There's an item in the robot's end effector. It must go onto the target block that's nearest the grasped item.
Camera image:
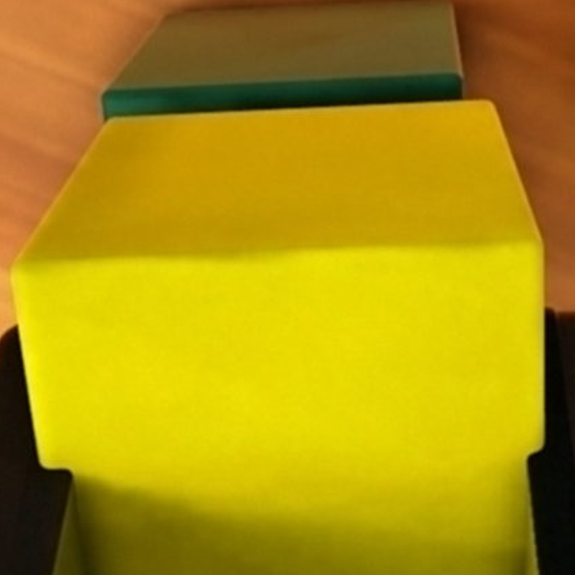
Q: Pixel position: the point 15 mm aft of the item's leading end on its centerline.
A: (303, 372)
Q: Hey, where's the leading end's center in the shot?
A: (311, 285)
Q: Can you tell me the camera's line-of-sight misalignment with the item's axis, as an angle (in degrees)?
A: 24
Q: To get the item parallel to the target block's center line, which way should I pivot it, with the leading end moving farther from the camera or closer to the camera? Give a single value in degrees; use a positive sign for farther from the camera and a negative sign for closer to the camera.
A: -1
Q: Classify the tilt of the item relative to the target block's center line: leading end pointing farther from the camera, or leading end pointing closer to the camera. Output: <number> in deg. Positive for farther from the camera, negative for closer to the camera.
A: +1
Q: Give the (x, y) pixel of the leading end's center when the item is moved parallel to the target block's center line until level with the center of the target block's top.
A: (317, 255)
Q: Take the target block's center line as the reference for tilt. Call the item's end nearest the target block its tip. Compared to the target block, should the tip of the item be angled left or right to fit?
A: Right.
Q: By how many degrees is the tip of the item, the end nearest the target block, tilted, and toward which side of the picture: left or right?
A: 2° to the left
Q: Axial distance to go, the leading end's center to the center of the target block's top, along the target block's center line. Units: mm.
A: 6.0 mm
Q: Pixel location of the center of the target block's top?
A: (293, 253)
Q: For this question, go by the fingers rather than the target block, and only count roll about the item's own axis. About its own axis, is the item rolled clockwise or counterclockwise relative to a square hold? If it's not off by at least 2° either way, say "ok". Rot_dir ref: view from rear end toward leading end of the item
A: ok
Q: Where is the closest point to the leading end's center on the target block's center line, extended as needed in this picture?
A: (287, 283)
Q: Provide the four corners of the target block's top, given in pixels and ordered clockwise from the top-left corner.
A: (95, 90), (465, 73), (475, 402), (139, 414)
